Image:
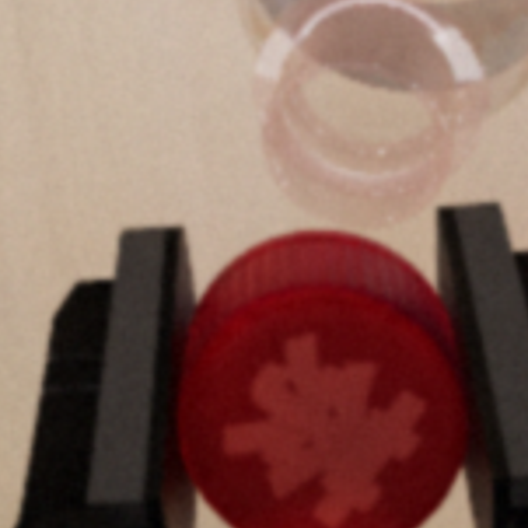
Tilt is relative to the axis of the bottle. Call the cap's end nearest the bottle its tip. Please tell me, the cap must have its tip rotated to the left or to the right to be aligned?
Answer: To the right.
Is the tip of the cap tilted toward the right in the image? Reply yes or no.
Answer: no
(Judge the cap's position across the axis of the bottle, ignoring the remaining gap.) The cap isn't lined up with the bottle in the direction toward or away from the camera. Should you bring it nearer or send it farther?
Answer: Nearer
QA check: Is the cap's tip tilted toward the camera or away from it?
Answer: The tip is tilted 15° away from the camera.
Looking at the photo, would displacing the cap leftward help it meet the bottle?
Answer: Yes
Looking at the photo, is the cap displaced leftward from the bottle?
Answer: No
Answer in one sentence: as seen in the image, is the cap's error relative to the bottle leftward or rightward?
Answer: Its error is rightward.
